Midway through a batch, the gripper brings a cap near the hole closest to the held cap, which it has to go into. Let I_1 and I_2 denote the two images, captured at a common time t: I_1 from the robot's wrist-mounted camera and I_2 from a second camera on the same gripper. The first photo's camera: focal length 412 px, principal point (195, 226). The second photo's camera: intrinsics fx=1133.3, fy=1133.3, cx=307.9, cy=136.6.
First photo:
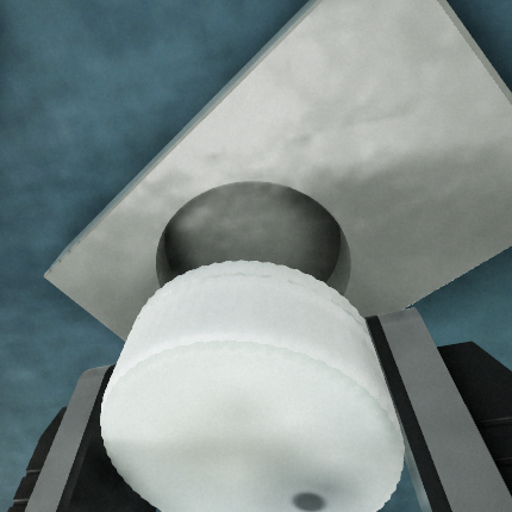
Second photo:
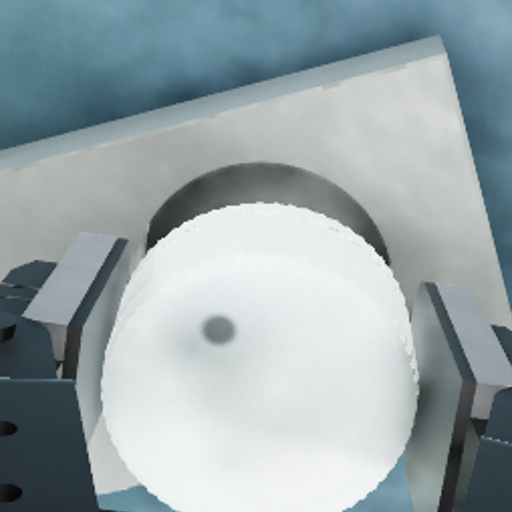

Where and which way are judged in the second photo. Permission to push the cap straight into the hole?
No. Tilt the cap's tail end 3° left, pivoting on its leading end. Move the cap 1.4 mm left and 3.0 mm away from the camera. Then slide it straight in.
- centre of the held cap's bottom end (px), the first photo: (248, 362)
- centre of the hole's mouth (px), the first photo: (250, 271)
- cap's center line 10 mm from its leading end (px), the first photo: (245, 411)
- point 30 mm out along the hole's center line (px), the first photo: (251, 378)
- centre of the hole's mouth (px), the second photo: (263, 285)
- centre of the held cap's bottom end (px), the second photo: (263, 335)
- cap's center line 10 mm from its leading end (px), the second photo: (261, 371)
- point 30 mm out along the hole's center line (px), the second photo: (246, 375)
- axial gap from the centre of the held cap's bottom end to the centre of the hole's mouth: 23.3 mm
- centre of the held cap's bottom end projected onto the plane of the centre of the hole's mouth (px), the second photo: (274, 269)
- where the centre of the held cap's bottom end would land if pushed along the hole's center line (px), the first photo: (248, 284)
